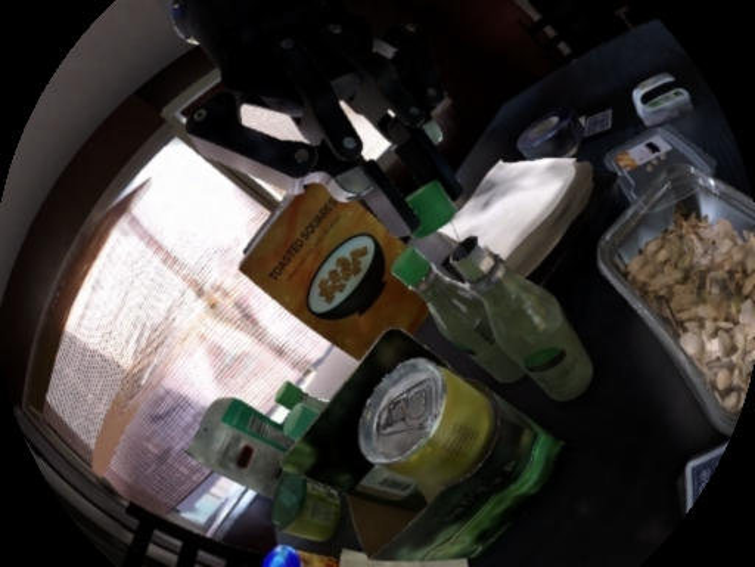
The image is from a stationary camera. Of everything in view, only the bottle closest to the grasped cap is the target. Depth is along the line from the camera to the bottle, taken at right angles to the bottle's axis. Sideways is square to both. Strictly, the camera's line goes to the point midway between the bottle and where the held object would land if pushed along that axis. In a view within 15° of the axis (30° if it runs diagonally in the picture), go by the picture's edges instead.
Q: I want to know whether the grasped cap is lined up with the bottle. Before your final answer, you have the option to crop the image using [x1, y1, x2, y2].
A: [390, 130, 540, 280]
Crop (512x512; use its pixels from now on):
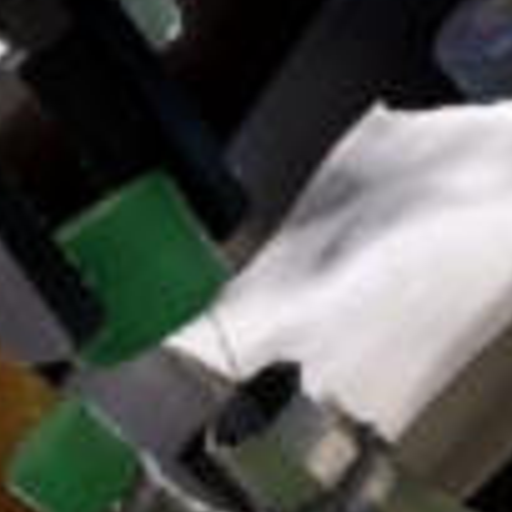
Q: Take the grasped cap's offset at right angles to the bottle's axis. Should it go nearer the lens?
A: No
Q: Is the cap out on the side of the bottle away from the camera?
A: No
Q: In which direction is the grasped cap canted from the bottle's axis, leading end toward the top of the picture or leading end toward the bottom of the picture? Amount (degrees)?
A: Down, 12°
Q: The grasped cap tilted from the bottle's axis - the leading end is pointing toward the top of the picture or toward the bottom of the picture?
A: Down
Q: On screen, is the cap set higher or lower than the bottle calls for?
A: lower
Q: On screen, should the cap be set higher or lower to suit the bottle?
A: higher
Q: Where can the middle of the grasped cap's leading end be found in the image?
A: (158, 323)
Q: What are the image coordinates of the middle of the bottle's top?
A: (253, 405)
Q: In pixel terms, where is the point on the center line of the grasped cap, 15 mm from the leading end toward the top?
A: (99, 235)
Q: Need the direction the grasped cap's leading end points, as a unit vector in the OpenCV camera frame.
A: [0.59, 0.76, 0.27]
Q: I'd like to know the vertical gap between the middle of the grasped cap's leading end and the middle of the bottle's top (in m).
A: 0.0214 m
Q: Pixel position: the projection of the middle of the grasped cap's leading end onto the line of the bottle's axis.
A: (160, 310)
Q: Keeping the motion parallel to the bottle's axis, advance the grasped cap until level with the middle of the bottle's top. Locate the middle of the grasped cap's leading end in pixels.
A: (254, 420)
